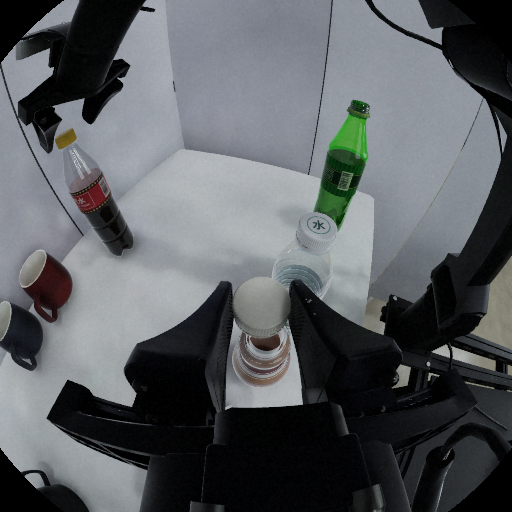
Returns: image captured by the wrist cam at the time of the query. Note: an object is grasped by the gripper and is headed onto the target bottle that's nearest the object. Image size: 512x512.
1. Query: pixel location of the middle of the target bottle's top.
(266, 334)

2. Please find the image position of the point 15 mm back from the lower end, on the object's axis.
(261, 301)

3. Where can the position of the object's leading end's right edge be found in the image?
(287, 315)

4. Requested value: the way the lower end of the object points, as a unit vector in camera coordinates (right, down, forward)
[-0.01, 0.59, 0.81]

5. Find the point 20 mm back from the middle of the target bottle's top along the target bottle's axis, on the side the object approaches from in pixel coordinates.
(268, 323)

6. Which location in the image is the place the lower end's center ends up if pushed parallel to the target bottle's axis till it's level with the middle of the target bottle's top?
(260, 318)

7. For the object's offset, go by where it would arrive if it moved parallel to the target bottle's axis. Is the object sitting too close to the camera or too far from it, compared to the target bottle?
Too far

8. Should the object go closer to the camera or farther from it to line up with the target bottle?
Closer

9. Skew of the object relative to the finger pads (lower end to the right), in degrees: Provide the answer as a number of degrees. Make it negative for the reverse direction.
0

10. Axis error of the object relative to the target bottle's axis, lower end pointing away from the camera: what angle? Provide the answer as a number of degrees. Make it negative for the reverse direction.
0

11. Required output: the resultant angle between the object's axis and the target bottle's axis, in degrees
0°
